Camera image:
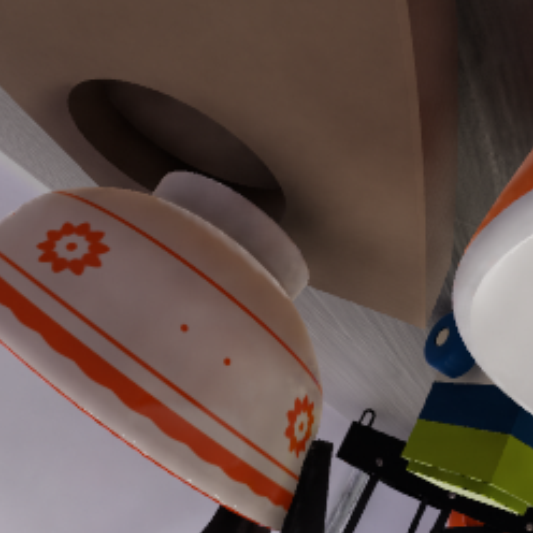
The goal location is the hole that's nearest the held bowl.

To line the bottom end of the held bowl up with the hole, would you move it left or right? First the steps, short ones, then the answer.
Leading end at (235, 231), hole at (172, 161)
Gap along the axis ≈ 9.4 mm
Pushed straight in, it lands at (249, 204)
Its miss has a component of 88.0 px right
Scale that way ≈ 3.46 px/mm
Offset = 88.0 / 3.46 = 25.4 mm
So: Left
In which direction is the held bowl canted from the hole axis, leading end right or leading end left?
Right
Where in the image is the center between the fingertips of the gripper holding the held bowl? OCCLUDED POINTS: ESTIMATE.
(303, 454)
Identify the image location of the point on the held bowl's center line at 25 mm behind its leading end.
(182, 300)
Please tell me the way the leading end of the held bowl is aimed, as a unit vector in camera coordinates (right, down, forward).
[0.58, -0.79, 0.19]
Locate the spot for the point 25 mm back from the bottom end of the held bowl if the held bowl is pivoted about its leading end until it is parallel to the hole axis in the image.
(193, 307)
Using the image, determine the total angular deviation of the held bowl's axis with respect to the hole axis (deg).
9 deg
